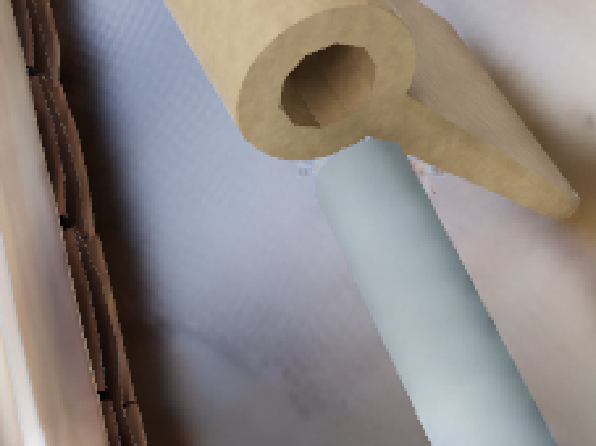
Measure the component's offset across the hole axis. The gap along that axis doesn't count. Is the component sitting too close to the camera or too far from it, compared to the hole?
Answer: Too far
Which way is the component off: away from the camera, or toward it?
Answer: away
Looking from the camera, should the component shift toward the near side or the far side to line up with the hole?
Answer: Near side
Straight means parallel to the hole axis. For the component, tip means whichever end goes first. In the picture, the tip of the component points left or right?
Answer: right
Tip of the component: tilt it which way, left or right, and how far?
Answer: 5° to the left
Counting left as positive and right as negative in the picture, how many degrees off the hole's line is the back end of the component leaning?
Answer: 5°
